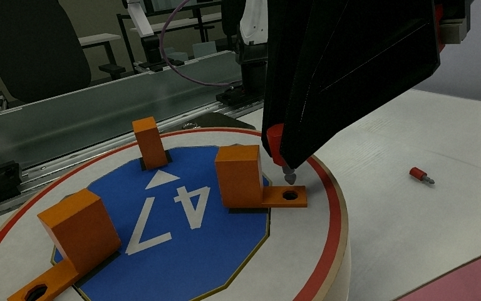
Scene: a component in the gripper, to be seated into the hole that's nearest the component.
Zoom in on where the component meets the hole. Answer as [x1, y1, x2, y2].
[250, 150, 350, 250]
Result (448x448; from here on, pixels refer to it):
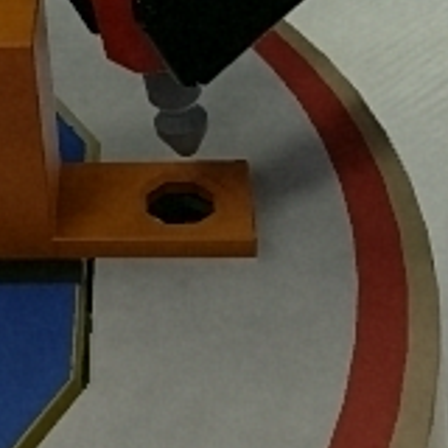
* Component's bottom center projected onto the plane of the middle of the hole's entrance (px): (189, 182)
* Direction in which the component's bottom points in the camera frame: [0.26, 0.84, 0.47]
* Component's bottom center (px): (187, 151)

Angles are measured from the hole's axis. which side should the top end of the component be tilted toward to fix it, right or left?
right
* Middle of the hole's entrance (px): (180, 197)

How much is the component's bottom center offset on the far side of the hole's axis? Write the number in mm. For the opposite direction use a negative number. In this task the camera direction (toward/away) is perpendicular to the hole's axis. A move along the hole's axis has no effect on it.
2.6

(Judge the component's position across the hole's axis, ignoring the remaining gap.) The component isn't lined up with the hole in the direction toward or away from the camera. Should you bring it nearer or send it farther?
Nearer
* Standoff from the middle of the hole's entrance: 4.5 mm
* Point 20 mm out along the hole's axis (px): (173, 48)
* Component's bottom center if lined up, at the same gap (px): (178, 165)
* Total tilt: 8°
